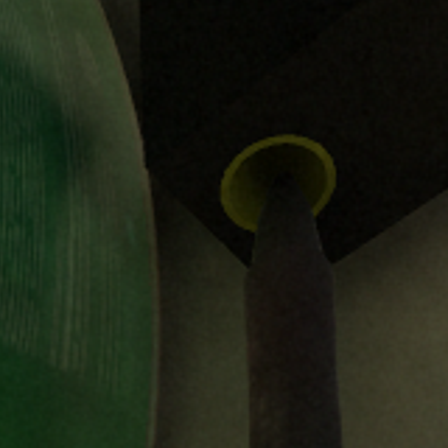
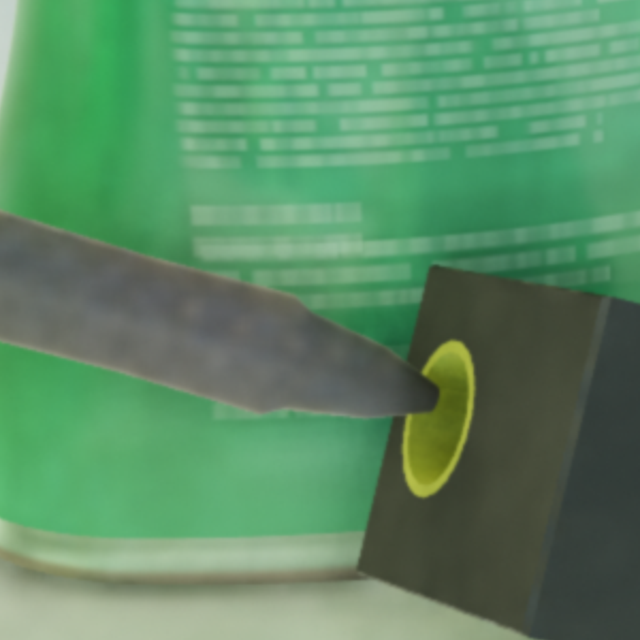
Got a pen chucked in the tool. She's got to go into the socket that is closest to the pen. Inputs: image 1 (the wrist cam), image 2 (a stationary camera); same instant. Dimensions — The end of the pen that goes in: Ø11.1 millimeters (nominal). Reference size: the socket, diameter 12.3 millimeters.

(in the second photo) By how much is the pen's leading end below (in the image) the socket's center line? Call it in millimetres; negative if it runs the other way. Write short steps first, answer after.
Leading end at (432, 398), socket at (438, 418)
Gap along the axis ≈ 1.8 mm
Pushed straight in, it lands at (450, 402)
Its miss has a component of 18.3 px toward the top of the picture
Scale that way ≈ 11.07 px/mm
Offset = 18.3 / 11.07 = 1.7 mm
Answer: -1.7
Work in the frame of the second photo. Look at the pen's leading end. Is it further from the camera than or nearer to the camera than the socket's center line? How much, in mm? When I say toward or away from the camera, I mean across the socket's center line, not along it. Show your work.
The second photo: leading end at (432, 398), socket at (438, 418)
The first photo: leading end at (283, 180), socket at (277, 186)
Let g be the gap along the axis, d the offset away from the second photo's camera, and s the offset downward in the second photo
s ≈ -1.7 mm
In the second photo it looks 0.9 mm out along the axis: 0.92 g + 0.39 d = 0.9
In the first photo it looks 0.7 mm across the axis (right is positive): -0.84 d + 0.54 s = 0.7
Solving: g = 1.8 mm, d = -1.9 mm
Answer: Nearer, 1.9 mm
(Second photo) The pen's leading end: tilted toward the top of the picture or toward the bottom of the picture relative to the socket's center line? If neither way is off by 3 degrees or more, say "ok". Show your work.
Leading end at (432, 398)
30 mm back along its center line: (129, 313)
If it were straight, that would be at (125, 325)
The difference has a component of 12.2 px toward the top of the picture
At about 11.43 px/mm, that's 12.2 / 11.43 = 1.1 mm
Its rear end leans asin(1.1 / 30) = 2° that way, so its leading end points toward the bottom of the picture
Answer: ok
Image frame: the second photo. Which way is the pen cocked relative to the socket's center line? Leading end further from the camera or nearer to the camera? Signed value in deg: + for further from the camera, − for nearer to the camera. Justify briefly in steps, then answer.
If it were straight, the pen would be seen about 67° from end-on
It's seen about 66° from end-on
Its rear end leans 67 - 66 = 1° nearer to the camera, so its leading end points further from the camera
Answer: 1
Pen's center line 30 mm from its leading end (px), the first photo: (292, 379)
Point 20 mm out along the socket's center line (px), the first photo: (285, 319)
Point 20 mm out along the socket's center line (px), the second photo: (236, 370)
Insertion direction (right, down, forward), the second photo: [0.91, 0.22, 0.36]
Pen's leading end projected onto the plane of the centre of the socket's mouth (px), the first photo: (282, 168)
